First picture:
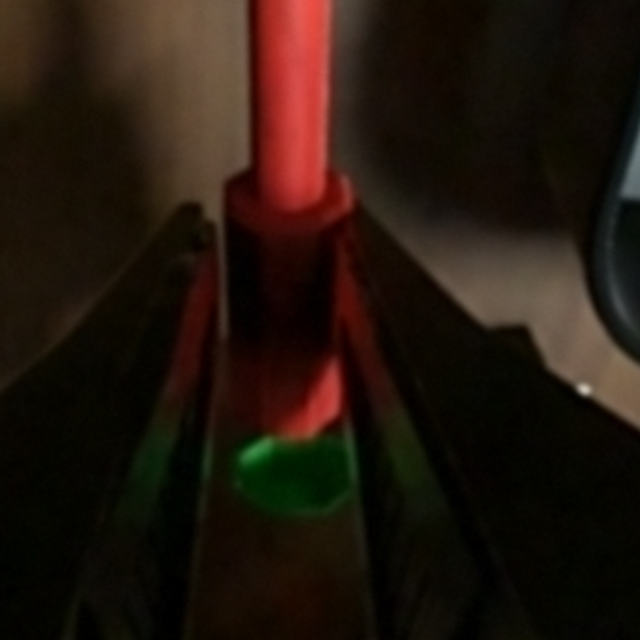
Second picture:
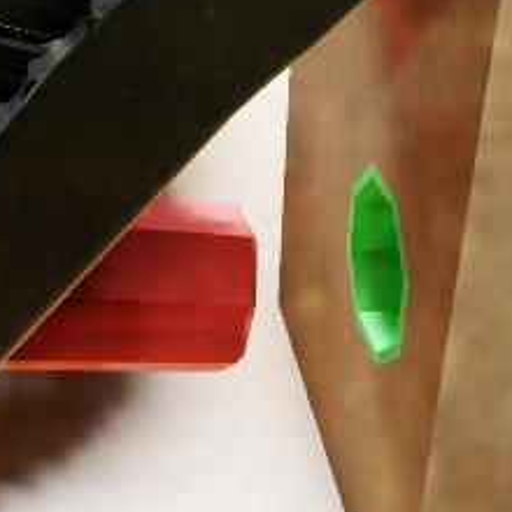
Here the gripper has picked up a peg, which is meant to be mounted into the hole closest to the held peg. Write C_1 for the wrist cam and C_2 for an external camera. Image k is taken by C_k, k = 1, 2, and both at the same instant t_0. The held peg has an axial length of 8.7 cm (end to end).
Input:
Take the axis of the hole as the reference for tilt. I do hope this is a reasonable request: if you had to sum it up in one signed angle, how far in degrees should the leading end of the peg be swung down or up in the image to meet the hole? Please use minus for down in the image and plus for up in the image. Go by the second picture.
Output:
+7.8°

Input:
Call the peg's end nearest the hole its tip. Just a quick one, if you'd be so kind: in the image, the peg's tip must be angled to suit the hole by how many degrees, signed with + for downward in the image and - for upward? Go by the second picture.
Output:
-7.8°

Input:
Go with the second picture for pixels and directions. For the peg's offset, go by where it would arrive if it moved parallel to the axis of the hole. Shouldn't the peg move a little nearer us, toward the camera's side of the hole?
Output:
No

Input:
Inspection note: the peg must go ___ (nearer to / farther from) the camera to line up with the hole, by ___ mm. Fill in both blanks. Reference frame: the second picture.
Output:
Farther from, 1.8 mm

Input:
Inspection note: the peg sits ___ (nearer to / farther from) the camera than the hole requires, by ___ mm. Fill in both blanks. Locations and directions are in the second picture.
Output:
Nearer to, 1.8 mm

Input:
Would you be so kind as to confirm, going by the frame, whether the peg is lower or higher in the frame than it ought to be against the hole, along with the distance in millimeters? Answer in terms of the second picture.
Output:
Lower, 1.1 mm

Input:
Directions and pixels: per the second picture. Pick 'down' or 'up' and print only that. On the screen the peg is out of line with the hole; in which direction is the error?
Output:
down

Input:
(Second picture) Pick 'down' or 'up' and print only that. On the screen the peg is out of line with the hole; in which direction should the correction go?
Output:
up

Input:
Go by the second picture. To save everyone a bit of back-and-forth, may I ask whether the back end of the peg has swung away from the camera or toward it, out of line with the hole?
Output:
Toward

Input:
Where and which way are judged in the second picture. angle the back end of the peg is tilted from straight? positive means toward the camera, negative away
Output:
+6.0°

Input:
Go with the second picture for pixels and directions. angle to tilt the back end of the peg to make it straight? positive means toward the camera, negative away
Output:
-6.0°
